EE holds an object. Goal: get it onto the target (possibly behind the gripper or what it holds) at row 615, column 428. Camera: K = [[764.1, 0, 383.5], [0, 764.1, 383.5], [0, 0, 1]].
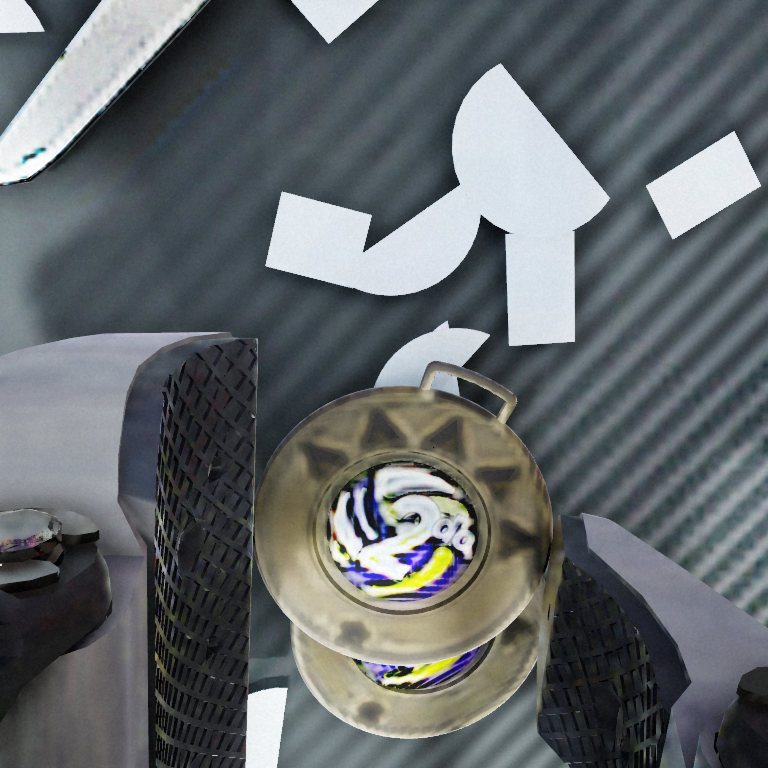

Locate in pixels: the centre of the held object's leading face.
(407, 516)
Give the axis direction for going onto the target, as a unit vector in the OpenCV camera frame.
[-0.13, -0.22, 0.97]
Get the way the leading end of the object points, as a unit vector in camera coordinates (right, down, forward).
[0.02, -0.25, 0.97]
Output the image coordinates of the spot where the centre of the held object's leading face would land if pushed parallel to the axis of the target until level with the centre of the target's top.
(398, 494)
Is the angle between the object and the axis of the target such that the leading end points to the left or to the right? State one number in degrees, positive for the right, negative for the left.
8
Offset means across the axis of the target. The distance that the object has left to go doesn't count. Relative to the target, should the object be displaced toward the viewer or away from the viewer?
Away from the viewer
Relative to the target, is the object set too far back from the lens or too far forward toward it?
Too far forward toward the lens, 19 mm.
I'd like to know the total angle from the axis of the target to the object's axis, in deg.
9
